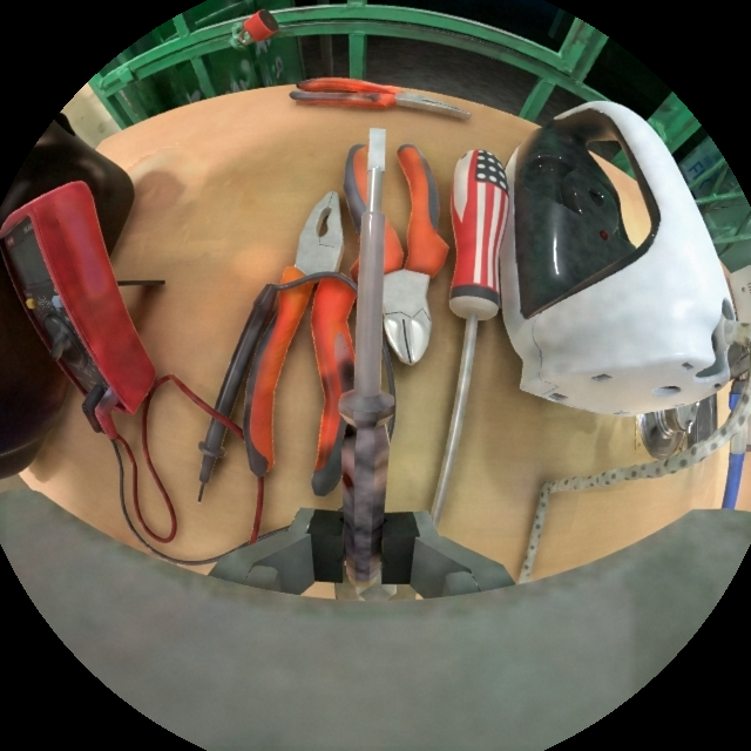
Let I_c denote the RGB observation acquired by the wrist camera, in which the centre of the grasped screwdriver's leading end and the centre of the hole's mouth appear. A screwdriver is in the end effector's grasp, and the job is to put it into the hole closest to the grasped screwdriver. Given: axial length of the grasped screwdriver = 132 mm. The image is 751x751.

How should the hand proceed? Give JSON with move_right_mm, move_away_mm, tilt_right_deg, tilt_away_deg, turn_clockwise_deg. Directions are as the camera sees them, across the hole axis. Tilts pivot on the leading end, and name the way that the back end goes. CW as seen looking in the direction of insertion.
{"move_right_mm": 5.2, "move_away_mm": 2.8, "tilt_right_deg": -1, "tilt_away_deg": 1, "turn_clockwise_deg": 0}
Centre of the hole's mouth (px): (376, 585)
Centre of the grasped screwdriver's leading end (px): (362, 577)
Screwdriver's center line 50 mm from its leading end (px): (364, 480)
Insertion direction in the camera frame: [-0.03, 0.95, 0.30]
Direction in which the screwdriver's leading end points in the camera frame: [-0.04, 0.95, 0.32]
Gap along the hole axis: 10.7 mm
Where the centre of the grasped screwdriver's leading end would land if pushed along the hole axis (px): (362, 590)
